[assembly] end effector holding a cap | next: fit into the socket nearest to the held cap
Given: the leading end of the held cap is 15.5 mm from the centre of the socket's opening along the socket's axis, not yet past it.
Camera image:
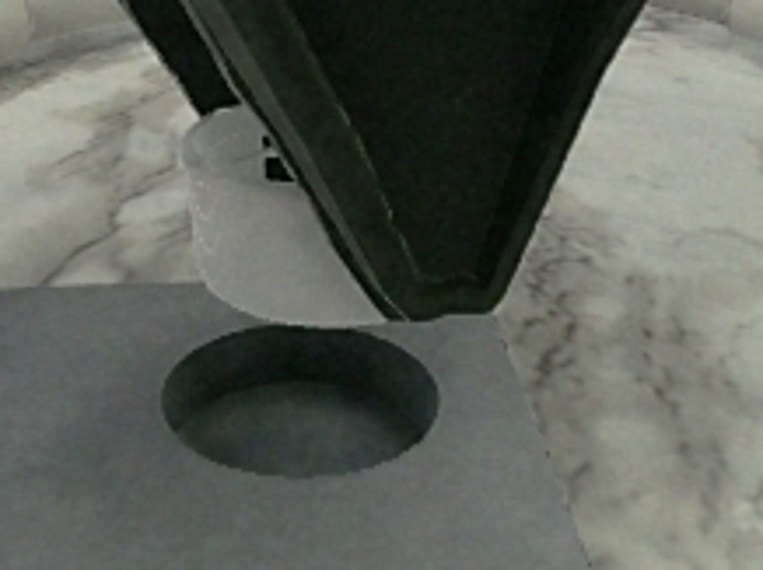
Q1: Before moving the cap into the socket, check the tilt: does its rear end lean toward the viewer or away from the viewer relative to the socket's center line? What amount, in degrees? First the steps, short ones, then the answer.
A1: Bottom at [337, 260]
10 mm back along its center line: [336, 175]
If it were straight, that would be at [341, 173]
The difference has a component of 1.2 px toward the viewer
At about 3.25 px/mm, that's 1.2 / 3.25 = 0.4 mm
Its rear end leans asin(0.4 / 10) = 2° that way, so its bottom points away from the viewer
Answer: 2° toward

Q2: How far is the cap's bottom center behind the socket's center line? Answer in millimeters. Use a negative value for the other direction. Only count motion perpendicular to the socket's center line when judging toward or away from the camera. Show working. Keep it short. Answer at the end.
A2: Bottom at [337, 260], socket at [300, 390]
Gap along the axis ≈ 15.5 mm
Pushed straight in, it lands at [333, 381]
Its miss has a component of 10.0 px away from the viewer
Scale that way ≈ 4.7 px/mm
Offset = 10.0 / 4.7 = 2.1 mm
Answer: 2.1
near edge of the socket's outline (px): [296, 477]
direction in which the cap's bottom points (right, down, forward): [-0.03, 0.74, 0.67]
